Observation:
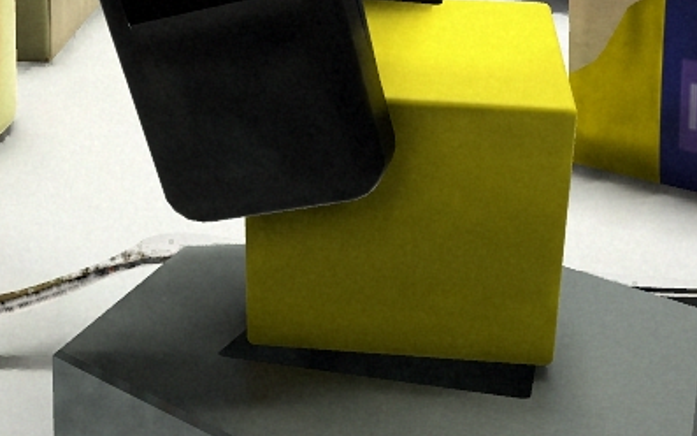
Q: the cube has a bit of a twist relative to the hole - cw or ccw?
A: ccw

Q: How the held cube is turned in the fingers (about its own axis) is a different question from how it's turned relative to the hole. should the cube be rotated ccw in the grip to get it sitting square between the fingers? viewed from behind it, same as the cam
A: no

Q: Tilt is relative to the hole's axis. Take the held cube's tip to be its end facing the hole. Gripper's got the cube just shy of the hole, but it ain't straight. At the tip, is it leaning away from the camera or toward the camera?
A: Away

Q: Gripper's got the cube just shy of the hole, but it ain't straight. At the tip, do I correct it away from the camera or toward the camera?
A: Toward

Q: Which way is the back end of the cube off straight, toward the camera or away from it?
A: Toward the camera, by 12°.

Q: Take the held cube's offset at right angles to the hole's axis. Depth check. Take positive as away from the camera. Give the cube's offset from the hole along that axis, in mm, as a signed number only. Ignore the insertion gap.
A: +2.9
